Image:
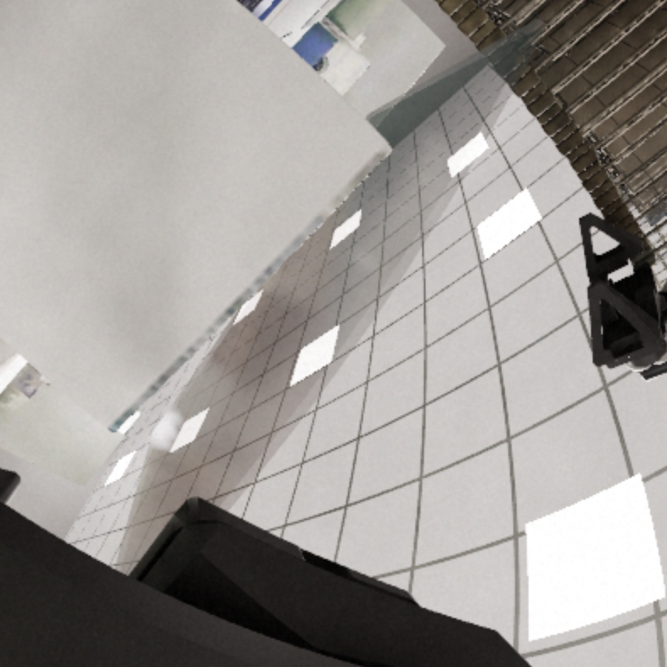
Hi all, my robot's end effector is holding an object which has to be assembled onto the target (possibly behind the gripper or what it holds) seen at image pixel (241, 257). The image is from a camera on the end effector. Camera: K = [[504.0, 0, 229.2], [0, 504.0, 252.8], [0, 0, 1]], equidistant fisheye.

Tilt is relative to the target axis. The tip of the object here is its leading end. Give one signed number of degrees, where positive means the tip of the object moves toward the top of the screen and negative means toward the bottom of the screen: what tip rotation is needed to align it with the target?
9
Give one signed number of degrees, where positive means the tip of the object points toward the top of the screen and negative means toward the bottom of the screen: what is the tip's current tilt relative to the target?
-9
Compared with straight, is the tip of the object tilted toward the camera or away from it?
The tip is tilted 4° away from the camera.
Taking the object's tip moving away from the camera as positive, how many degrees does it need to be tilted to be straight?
-4°
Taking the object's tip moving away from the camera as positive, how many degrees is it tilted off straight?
4°
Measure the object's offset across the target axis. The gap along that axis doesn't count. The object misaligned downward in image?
Yes
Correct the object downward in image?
No
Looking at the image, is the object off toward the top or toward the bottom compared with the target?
It's off toward the bottom of the image.
